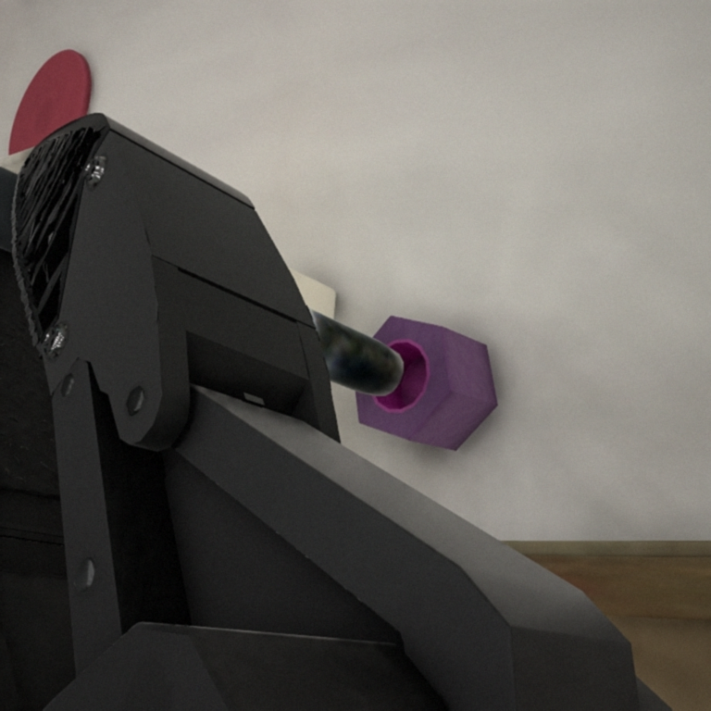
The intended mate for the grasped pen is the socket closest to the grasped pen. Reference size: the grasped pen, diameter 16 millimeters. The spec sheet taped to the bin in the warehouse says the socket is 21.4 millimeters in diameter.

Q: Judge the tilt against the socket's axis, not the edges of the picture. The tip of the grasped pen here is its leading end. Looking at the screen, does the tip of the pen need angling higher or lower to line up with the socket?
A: Higher
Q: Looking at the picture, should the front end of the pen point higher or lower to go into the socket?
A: higher
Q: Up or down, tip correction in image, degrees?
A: Up 4.2°
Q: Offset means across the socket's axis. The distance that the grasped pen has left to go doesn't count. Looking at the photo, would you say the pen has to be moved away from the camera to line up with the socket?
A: Yes
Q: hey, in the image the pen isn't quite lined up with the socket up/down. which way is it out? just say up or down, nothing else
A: down
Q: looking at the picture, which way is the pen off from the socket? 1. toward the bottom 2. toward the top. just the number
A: 1
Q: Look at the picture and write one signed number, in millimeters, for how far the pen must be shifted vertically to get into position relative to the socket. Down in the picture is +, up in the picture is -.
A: -0.6 mm
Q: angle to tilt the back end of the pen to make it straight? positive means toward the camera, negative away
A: +4.8°
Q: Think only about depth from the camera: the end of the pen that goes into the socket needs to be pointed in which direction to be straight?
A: Away from the camera
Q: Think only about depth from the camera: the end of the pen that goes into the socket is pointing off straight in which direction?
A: Toward the camera
